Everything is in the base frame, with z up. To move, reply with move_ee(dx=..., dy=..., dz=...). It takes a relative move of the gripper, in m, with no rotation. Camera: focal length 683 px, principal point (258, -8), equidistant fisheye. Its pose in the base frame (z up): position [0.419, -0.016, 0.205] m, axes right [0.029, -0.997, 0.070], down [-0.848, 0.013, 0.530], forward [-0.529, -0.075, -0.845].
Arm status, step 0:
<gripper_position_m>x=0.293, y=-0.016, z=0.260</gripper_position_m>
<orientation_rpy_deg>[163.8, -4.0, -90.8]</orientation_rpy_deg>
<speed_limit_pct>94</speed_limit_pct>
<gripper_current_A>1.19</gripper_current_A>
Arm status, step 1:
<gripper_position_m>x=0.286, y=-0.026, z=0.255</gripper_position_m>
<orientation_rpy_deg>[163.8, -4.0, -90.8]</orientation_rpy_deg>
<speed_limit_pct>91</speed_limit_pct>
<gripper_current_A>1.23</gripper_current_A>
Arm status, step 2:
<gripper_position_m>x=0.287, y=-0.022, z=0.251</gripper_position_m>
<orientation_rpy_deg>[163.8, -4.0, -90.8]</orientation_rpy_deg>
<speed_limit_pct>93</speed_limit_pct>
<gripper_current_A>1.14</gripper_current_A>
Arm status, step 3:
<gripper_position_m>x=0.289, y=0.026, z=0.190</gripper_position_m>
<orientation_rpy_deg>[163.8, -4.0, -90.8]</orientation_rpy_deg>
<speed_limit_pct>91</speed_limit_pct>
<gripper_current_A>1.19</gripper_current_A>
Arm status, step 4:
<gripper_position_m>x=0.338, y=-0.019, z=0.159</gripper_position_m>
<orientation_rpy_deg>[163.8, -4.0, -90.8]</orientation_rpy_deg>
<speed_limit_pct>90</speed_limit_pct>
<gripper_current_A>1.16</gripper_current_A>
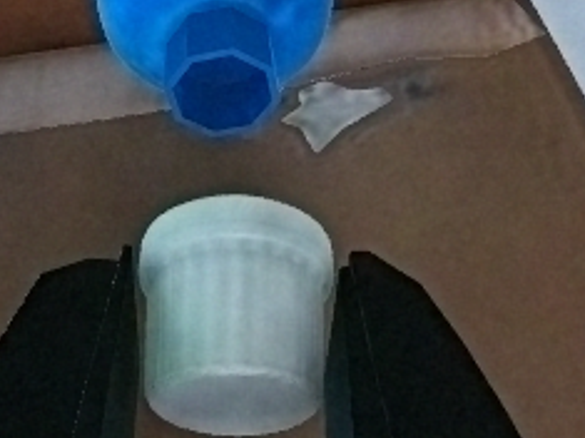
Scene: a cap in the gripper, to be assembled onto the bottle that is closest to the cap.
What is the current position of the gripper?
x=0.338, y=-0.019, z=0.159

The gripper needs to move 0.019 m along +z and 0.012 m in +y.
move_ee(dx=0.000, dy=0.012, dz=0.019)

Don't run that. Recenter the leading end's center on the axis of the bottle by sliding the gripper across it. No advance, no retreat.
move_ee(dx=-0.001, dy=0.001, dz=0.000)

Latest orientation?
[163.8, -4.0, -90.8]

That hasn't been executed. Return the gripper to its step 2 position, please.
move_ee(dx=-0.051, dy=-0.003, dz=0.092)
